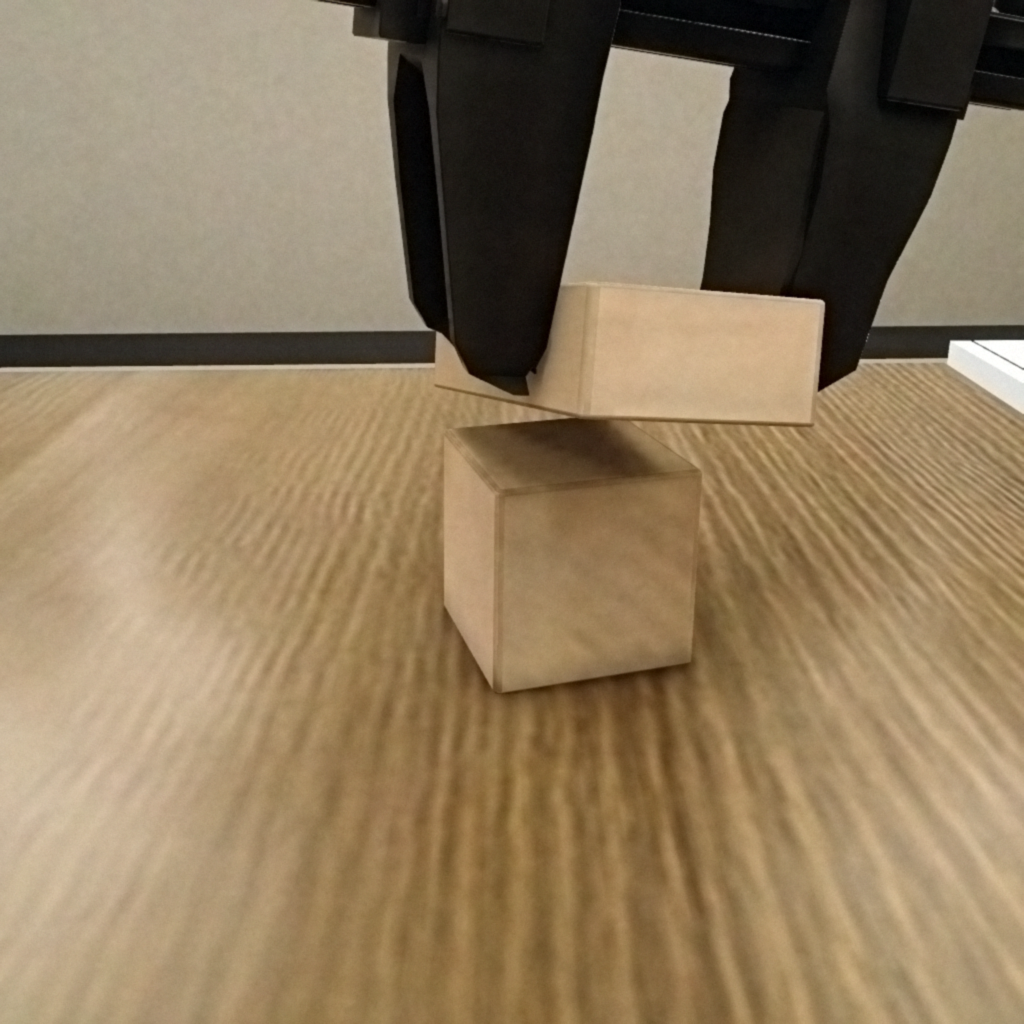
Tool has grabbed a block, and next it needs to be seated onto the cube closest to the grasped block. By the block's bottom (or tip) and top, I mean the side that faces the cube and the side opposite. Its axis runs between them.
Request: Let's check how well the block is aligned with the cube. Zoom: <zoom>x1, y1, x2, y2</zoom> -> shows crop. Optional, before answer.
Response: <zoom>200, 160, 830, 790</zoom>
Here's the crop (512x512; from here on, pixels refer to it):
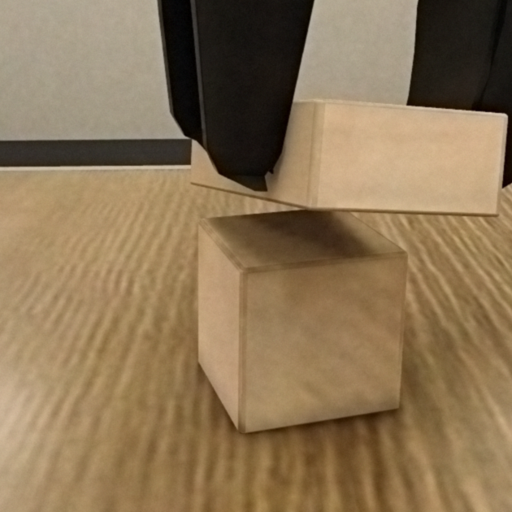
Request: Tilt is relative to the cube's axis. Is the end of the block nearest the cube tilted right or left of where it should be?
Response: left
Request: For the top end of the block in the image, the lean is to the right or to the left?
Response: right
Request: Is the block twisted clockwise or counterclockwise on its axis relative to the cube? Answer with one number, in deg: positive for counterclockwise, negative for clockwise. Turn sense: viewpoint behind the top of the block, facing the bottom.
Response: 2.0
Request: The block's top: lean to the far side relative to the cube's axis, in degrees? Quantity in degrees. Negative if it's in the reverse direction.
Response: 12.3
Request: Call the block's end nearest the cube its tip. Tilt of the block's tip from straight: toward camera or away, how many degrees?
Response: Toward, 12.3°
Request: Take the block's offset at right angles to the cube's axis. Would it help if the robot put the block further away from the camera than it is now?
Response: Yes
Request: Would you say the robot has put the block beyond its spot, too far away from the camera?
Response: No
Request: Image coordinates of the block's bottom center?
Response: [320, 198]
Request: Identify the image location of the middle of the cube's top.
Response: [297, 233]
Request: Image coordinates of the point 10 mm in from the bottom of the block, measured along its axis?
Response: [324, 136]
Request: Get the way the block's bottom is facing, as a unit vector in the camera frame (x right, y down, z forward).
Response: [-0.06, 0.99, 0.15]
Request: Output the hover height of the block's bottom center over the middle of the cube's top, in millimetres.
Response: 8.7
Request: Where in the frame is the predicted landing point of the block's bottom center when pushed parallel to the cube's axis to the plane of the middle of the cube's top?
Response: [319, 249]
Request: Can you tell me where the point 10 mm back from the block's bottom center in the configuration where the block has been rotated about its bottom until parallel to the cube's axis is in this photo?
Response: [321, 137]
